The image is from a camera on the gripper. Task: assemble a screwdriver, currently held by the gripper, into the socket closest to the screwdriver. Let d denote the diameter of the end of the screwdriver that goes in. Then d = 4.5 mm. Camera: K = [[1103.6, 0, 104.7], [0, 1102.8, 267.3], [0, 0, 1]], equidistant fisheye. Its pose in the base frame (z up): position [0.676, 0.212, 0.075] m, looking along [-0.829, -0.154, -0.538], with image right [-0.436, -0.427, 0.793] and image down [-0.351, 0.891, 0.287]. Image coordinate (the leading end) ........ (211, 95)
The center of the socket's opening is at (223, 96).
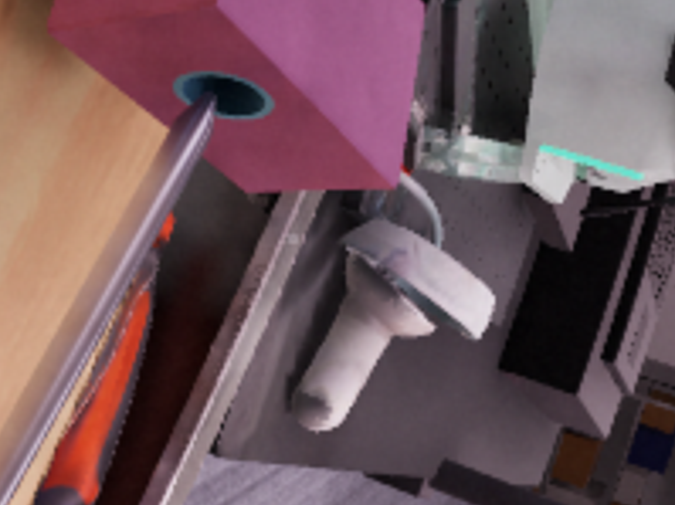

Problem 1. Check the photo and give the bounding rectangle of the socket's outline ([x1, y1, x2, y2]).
[181, 75, 264, 115]
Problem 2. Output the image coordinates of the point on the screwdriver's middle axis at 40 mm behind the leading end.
(29, 412)
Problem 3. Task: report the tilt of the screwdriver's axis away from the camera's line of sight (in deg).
64°
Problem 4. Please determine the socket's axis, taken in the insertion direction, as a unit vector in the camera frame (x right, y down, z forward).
[0.24, -0.93, 0.27]
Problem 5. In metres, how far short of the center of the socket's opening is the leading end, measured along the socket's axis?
0.0016 m
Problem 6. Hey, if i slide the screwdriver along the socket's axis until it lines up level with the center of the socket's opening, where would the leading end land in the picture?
(214, 83)
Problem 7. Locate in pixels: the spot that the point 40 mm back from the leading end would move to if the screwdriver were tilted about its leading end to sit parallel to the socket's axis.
(124, 451)
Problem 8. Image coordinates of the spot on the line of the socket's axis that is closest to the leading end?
(220, 108)
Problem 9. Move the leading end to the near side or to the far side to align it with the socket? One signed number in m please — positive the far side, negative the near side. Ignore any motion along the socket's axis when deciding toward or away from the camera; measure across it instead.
0.0027
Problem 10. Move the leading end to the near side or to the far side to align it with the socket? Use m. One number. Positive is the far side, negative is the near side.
0.0027
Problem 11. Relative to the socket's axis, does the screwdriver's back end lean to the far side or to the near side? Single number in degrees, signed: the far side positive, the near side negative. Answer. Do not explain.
-1
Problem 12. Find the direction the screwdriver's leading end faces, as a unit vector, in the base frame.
[-0.14, -0.99, 0.00]
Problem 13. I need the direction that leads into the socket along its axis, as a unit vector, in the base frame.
[0.00, -0.98, -0.22]
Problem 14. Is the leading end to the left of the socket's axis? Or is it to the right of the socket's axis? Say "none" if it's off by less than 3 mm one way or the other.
none
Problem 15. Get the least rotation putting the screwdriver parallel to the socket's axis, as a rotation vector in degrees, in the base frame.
[12, -2, 8]
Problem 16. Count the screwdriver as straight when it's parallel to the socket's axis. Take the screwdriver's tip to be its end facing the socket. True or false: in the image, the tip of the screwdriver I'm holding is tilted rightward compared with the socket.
True
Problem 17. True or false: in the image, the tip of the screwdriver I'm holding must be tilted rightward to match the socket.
False
